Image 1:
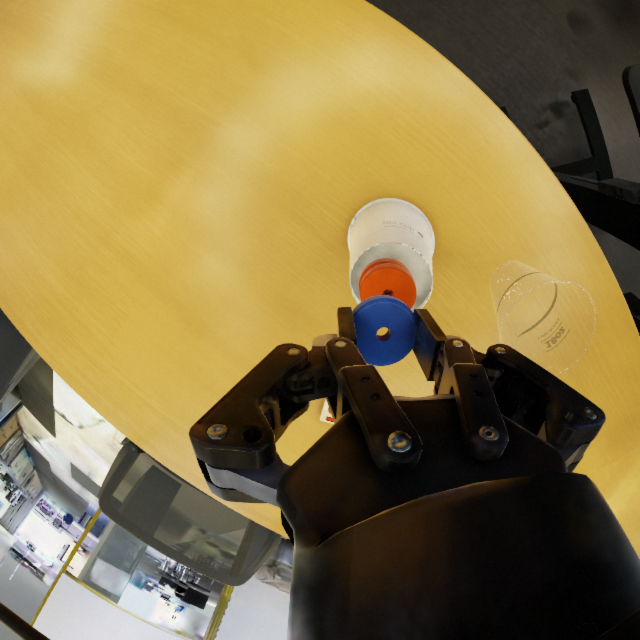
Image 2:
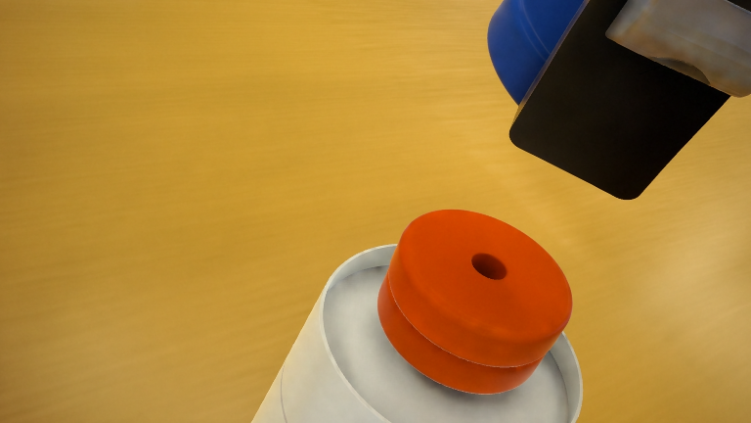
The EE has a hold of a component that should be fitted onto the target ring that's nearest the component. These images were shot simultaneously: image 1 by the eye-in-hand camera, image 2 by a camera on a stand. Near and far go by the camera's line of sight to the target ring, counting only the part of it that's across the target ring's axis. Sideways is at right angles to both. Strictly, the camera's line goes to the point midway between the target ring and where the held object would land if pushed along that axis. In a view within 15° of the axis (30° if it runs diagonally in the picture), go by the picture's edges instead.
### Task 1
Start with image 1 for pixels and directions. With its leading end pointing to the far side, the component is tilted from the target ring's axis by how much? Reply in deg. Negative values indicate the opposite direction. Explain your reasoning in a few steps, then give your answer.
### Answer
Leading end at (380, 327)
10 mm back along its center line: (383, 334)
If it were straight, that would be at (379, 337)
The difference has a component of 3.2 px to the near side
At about 1.65 px/mm, that's 3.2 / 1.65 = 1.9 mm
Its tail end leans asin(1.9 / 10) = 11° that way, so its leading end points to the far side
=> 11
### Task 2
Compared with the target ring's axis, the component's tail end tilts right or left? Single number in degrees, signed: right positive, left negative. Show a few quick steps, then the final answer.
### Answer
Leading end at (380, 327)
10 mm back along its center line: (383, 334)
If it were straight, that would be at (379, 337)
The difference has a component of 3.8 px right
At about 1.94 px/mm, that's 3.8 / 1.94 = 2.0 mm
Its tail end leans asin(2.0 / 10) = 12° that way, so its leading end points left
=> 12
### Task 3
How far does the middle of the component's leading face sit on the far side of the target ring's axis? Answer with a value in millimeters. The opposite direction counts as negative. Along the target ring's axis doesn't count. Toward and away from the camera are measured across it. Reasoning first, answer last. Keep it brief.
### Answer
Image 1: leading end at (380, 327), target ring at (388, 295)
Image 2: leading end at (576, 84), target ring at (489, 265)
Let g be the gap along the axis, d the offset away from image 1's camera, and s the offset to the right in image 1
s ≈ -3.3 mm
In image 1 it looks 17.9 mm out along the axis: 0.42 g + 0.91 d + 0.02 s = 17.9
In image 2 it looks 34.5 mm out along the axis: 0.81 g - 0.12 d - 0.57 s = 34.5
Solving: g = 40.4 mm, d = 1.1 mm
=> 1.1
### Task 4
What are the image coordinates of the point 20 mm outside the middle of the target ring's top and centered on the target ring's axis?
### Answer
(387, 309)
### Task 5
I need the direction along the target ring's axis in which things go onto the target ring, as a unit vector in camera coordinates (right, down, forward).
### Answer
[0.20, -0.49, 0.85]
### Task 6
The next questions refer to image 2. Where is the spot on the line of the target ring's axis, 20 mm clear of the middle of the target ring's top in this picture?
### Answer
(531, 188)
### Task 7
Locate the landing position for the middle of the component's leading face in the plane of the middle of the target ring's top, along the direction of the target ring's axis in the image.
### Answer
(486, 253)
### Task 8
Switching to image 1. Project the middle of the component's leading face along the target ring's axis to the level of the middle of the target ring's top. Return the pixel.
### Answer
(382, 296)
